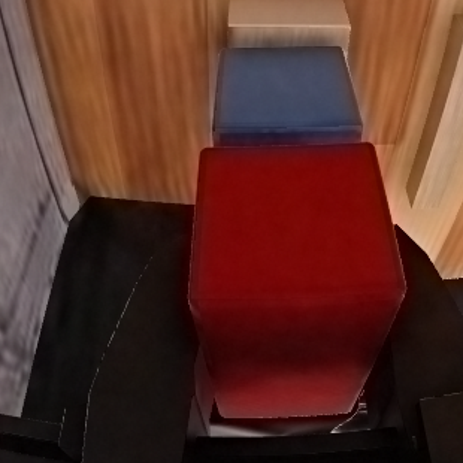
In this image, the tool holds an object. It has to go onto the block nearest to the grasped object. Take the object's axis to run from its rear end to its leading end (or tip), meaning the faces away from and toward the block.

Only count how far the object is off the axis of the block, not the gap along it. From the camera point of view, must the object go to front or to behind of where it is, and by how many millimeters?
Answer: To behind, 3.8 mm
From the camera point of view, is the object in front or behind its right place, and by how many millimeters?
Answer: In front, 3.8 mm
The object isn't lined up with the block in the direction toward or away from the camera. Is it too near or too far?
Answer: Too near
